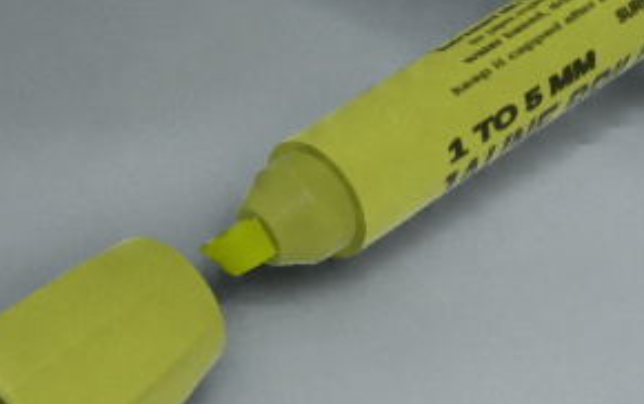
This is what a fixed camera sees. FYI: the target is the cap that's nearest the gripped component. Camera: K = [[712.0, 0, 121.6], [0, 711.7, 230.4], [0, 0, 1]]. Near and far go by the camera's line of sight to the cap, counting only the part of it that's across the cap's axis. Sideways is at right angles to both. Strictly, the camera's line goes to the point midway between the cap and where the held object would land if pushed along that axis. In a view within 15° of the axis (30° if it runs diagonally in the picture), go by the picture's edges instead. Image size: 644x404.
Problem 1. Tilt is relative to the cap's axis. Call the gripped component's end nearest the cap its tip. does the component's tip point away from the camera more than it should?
yes
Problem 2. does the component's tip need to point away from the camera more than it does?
no
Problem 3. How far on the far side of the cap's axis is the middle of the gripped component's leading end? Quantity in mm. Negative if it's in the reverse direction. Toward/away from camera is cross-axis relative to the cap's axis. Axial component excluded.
-0.5
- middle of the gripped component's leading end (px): (208, 263)
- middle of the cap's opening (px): (167, 301)
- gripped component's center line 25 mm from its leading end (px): (364, 162)
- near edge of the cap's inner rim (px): (199, 276)
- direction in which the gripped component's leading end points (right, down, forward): [-0.81, 0.48, -0.32]
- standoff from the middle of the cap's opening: 7.2 mm
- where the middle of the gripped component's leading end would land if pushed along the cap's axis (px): (165, 295)
